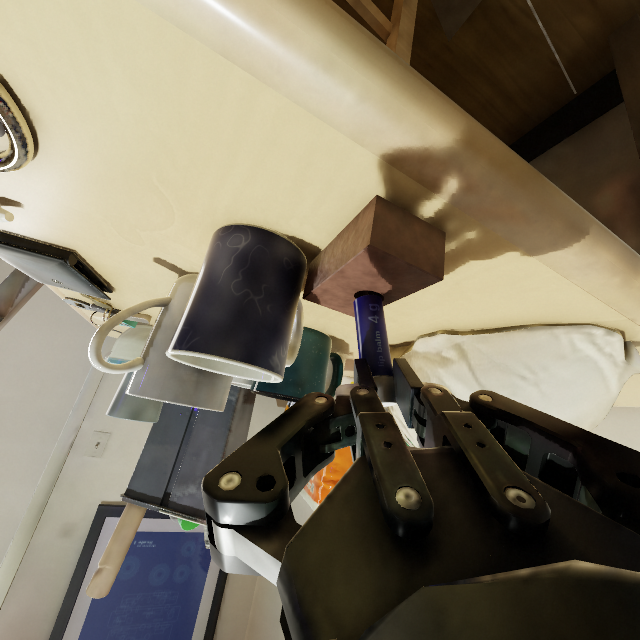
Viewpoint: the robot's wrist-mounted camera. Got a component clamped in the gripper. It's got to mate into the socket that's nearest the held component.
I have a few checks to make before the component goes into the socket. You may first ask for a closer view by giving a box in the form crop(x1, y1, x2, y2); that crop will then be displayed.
crop(310, 250, 470, 410)
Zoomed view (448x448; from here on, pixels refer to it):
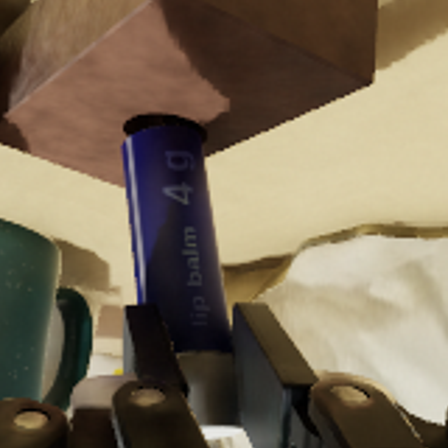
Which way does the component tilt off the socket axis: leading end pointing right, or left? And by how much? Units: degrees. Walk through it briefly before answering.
Leading end at (161, 143)
50 mm back along its center line: (187, 351)
If it were straight, that would be at (131, 351)
The difference has a component of 55.1 px right
At about 4.74 px/mm, that's 55.1 / 4.74 = 11.6 mm
Its back end leans asin(11.6 / 50) = 13° that way, so its leading end points left
=> 13 degrees left
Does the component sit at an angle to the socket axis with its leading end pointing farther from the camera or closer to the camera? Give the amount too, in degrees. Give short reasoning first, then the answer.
If it were straight, the component would be seen about 65° from end-on
It's seen about 63° from end-on
Its back end leans 65 - 63 = 2° closer to the camera, so its leading end points farther from the camera
=> 2 degrees farther
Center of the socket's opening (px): (164, 132)
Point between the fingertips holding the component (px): (191, 347)
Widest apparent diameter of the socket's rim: 85 px
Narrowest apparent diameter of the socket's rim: 36 px
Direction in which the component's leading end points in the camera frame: [-0.05, -0.91, 0.40]
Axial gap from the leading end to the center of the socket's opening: 2.9 mm
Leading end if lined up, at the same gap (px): (163, 143)
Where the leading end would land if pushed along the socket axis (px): (162, 132)
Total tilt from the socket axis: 14 degrees
